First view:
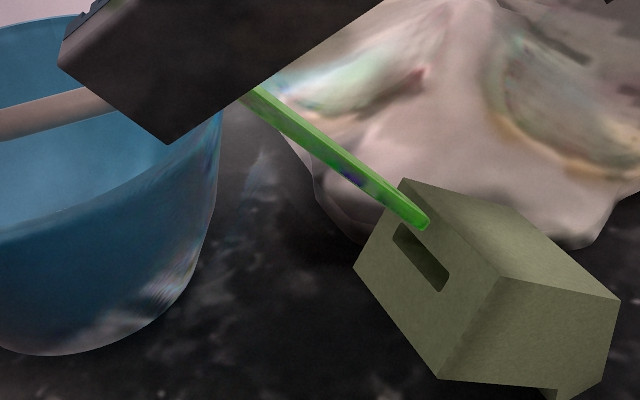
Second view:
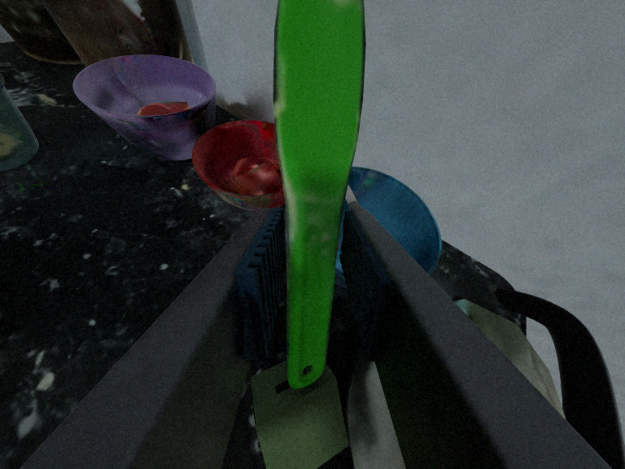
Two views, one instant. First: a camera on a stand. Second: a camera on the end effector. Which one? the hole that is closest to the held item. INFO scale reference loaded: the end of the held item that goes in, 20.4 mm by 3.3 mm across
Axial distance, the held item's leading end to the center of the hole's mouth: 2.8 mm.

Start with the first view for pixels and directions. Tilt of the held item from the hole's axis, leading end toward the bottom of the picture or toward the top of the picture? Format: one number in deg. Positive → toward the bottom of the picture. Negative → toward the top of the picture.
17
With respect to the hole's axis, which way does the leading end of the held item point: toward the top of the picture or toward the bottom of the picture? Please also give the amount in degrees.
down, 17 degrees
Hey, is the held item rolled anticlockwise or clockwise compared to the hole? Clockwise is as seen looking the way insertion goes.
anticlockwise
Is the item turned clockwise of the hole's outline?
No.
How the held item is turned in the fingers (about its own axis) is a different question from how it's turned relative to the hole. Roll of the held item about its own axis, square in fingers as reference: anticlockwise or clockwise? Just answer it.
anticlockwise
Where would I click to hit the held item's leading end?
(418, 216)
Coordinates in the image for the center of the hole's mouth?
(419, 255)
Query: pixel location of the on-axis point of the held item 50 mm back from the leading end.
(257, 98)
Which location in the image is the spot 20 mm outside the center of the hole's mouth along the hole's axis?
(352, 241)
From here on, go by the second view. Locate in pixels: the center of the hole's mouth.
(295, 379)
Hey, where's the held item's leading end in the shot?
(306, 383)
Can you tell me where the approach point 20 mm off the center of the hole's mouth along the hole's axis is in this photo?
(288, 346)
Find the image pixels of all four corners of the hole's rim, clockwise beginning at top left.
(274, 386), (312, 366), (316, 373), (276, 394)
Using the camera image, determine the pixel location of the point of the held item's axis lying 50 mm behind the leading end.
(311, 301)
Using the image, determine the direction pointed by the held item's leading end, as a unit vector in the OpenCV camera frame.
[-0.05, 0.94, 0.33]
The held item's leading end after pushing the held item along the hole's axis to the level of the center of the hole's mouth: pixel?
(307, 387)
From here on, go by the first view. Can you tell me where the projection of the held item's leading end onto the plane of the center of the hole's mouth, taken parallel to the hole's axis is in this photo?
(427, 219)
